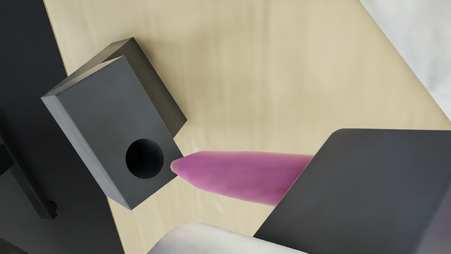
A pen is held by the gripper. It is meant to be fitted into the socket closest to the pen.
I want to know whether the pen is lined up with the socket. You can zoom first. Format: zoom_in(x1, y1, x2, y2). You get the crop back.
zoom_in(80, 20, 310, 250)
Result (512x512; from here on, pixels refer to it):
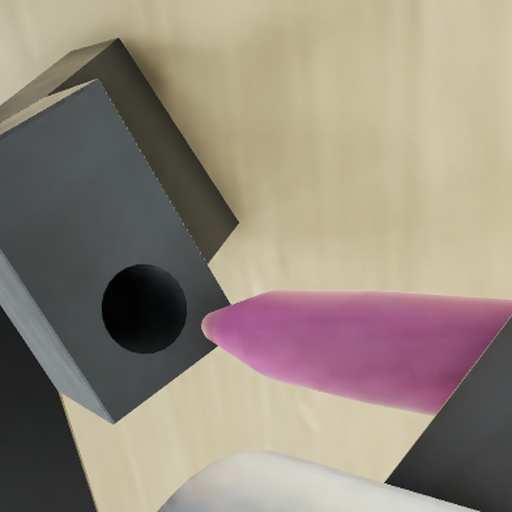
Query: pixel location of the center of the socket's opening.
(145, 309)
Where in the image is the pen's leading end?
(209, 325)
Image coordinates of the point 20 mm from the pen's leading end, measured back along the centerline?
(318, 340)
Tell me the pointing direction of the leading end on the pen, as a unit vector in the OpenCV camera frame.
[-0.63, 0.00, 0.77]
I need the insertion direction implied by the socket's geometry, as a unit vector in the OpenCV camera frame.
[-0.50, -0.03, 0.87]
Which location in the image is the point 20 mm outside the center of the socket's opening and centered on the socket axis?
(204, 325)
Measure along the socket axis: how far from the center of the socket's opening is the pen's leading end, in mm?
20 mm
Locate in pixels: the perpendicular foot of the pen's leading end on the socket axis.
(205, 325)
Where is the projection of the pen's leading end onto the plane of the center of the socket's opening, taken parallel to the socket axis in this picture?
(149, 309)
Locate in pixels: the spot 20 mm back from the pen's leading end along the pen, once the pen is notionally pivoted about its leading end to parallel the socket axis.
(290, 347)
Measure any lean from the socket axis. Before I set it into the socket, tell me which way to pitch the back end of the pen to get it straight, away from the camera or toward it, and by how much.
Toward the camera by 9°
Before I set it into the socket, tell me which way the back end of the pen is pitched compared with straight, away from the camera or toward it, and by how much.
Away from the camera by 9°
